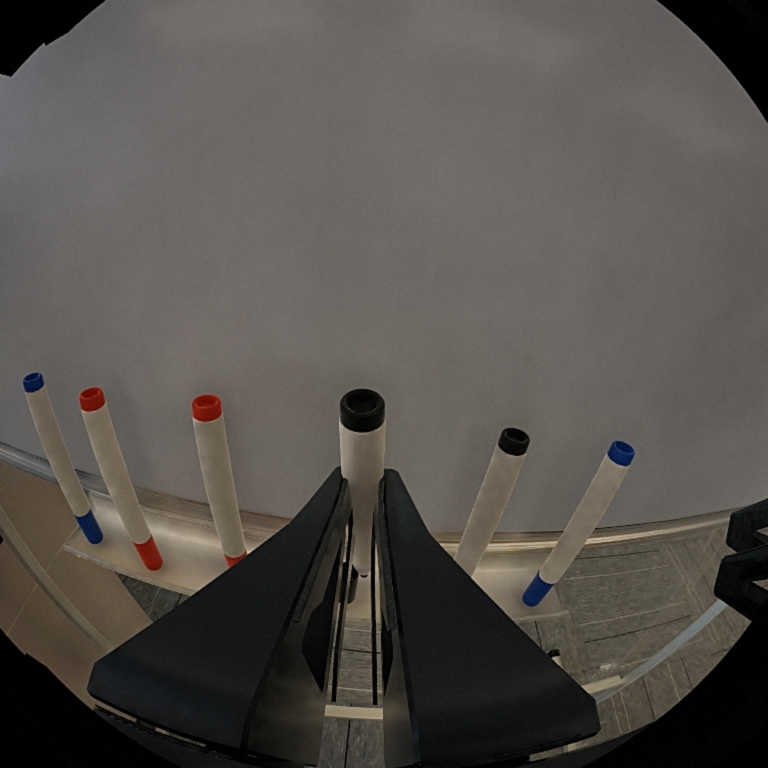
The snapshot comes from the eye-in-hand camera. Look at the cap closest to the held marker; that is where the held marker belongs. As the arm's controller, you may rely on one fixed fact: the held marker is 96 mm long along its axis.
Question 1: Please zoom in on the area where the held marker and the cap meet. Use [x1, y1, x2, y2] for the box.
[310, 490, 420, 600]
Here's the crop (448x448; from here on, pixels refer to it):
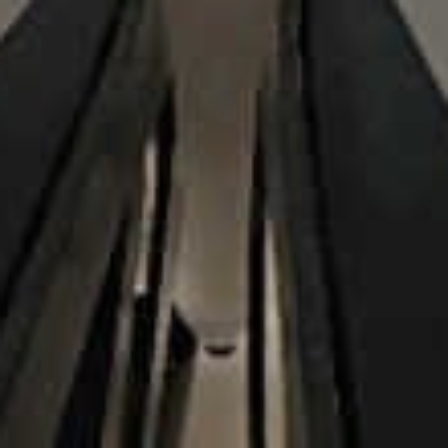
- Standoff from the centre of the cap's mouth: 2.6 mm
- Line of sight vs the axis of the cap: 33°
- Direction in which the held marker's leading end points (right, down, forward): [-0.04, 0.80, 0.61]
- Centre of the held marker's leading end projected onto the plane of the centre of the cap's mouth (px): (218, 363)
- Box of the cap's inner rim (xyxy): [106, 297, 191, 366]

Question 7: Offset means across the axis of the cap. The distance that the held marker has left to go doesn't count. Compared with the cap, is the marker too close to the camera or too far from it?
Too close

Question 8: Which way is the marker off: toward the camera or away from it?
Toward the camera, 3.1 mm.
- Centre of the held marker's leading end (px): (220, 351)

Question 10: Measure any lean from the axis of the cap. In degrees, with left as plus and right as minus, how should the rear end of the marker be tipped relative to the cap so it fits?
-4°
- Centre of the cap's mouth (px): (149, 331)
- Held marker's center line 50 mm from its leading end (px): (215, 102)

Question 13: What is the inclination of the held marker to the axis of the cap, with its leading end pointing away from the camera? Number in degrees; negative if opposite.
10

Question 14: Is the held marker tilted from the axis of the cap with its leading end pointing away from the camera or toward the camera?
Away
